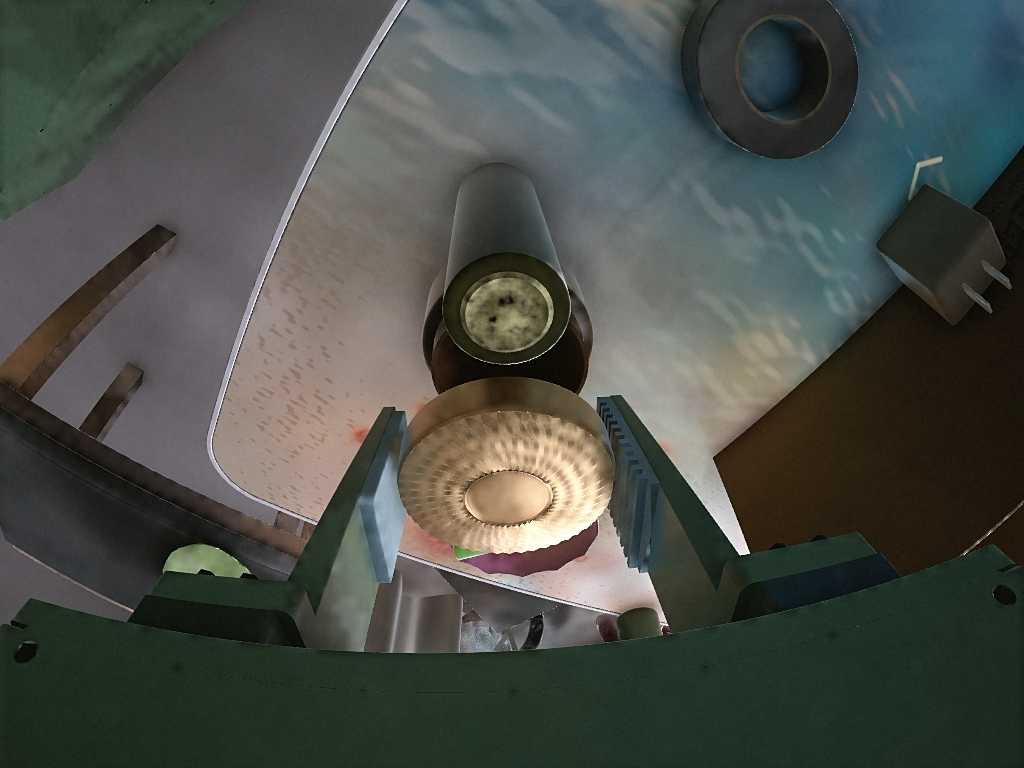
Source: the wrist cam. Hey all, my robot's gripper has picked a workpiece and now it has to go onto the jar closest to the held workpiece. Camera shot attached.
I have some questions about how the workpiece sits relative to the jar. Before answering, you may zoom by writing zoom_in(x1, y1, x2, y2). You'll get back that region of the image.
zoom_in(340, 220, 740, 620)
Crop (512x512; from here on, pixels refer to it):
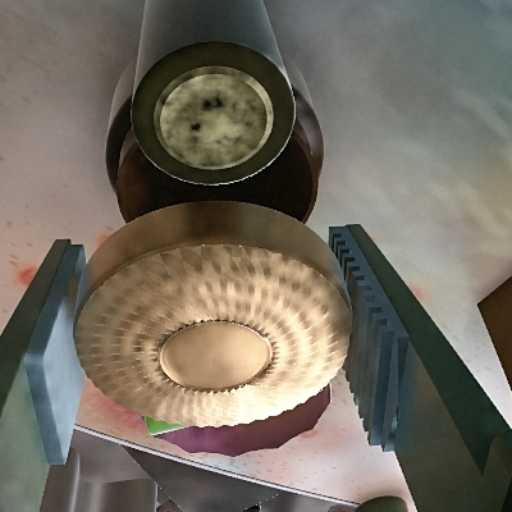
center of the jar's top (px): (218, 193)
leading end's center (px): (212, 306)
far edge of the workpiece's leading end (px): (218, 385)
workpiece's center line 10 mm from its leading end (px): (214, 343)
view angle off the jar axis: 37 degrees
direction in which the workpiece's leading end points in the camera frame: [-0.05, -0.61, 0.79]
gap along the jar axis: 28 mm
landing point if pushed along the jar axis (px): (206, 221)
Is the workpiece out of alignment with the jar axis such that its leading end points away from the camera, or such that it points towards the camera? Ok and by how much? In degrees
0 degrees
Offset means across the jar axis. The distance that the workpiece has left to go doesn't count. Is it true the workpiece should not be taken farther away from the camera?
Yes
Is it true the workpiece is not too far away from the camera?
No
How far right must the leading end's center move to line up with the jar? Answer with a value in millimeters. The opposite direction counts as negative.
3
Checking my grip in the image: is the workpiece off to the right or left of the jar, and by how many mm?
Left, 3 mm
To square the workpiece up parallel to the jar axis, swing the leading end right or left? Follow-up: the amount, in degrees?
0 degrees
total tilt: 0 degrees
